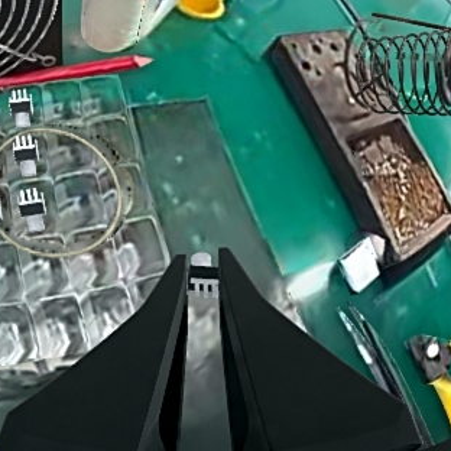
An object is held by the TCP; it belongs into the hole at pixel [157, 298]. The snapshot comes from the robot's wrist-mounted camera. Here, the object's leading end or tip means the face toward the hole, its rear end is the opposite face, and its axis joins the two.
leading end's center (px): [198, 284]
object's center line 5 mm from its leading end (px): [202, 278]
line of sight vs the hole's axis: 10 deg
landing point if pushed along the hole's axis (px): [181, 292]
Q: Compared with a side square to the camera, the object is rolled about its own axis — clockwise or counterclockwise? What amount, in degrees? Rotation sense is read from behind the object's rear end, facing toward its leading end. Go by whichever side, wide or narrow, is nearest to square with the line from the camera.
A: counterclockwise, 28 deg
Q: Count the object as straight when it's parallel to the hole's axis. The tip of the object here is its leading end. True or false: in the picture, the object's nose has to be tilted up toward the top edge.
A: True
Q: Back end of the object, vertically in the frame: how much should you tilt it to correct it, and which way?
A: 16°, down
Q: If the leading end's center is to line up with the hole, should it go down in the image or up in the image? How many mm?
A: down, 3 mm
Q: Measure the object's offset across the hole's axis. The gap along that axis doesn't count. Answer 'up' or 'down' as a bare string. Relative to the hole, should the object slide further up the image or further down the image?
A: down
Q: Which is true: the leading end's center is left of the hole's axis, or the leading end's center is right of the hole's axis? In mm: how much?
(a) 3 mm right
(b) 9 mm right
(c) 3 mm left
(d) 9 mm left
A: b
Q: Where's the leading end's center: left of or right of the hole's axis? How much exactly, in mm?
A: right, 9 mm
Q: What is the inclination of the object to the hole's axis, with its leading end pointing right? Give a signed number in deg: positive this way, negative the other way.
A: 1
